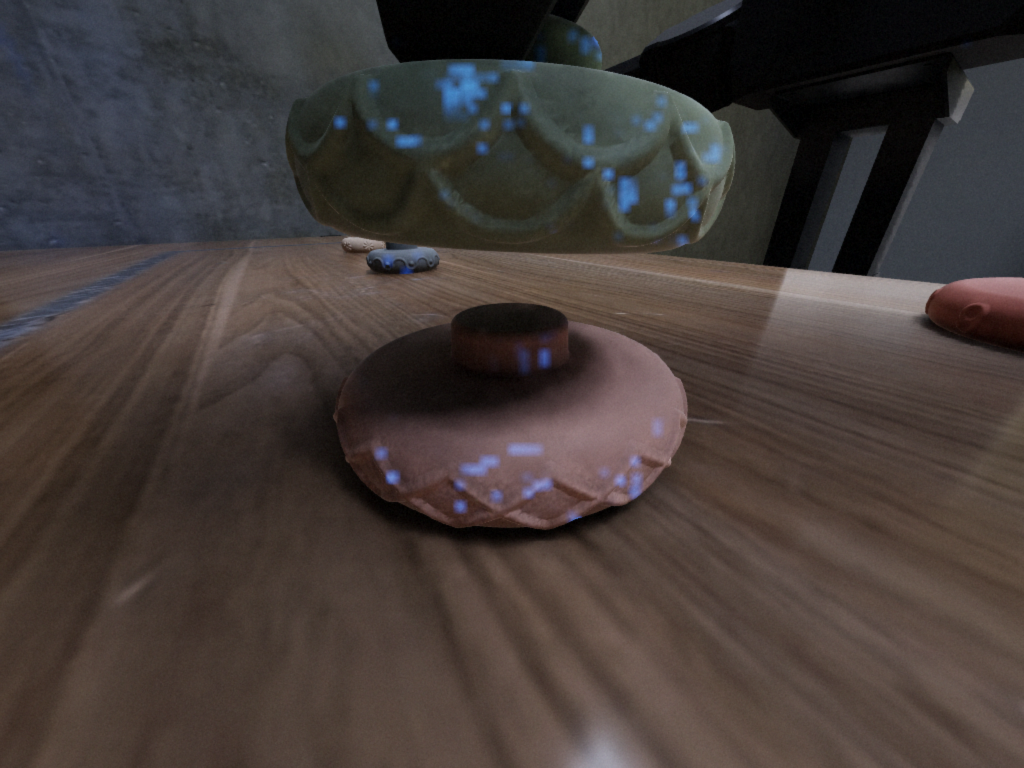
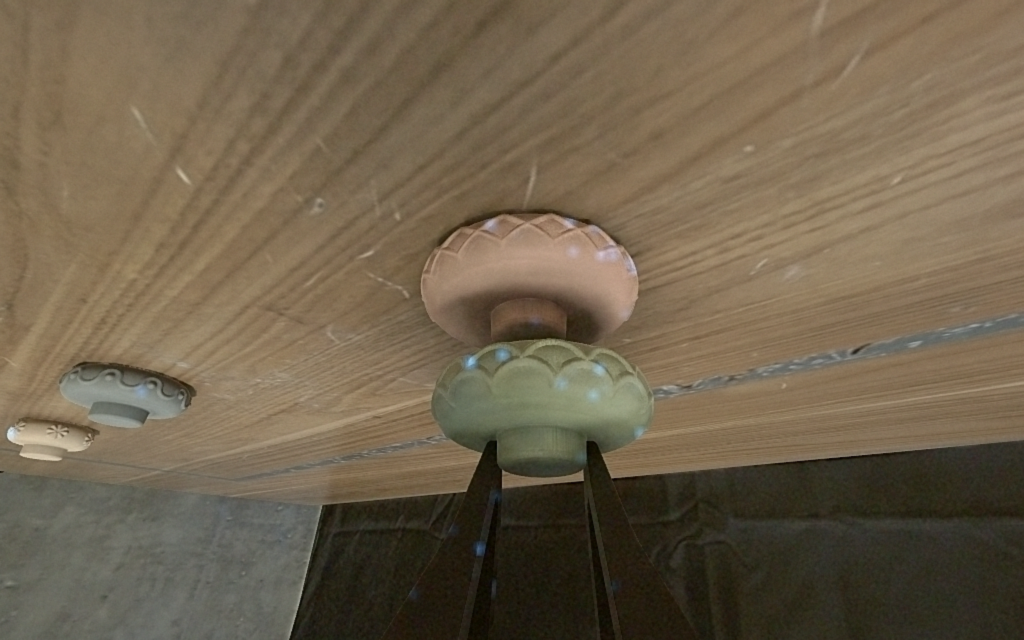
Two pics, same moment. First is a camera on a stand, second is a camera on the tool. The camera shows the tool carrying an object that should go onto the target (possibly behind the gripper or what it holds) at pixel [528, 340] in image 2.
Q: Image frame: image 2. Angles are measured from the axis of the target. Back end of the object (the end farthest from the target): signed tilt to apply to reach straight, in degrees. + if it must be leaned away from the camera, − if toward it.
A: 3.3°
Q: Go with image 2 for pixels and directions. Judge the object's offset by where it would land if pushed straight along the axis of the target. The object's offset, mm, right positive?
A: 3.9 mm
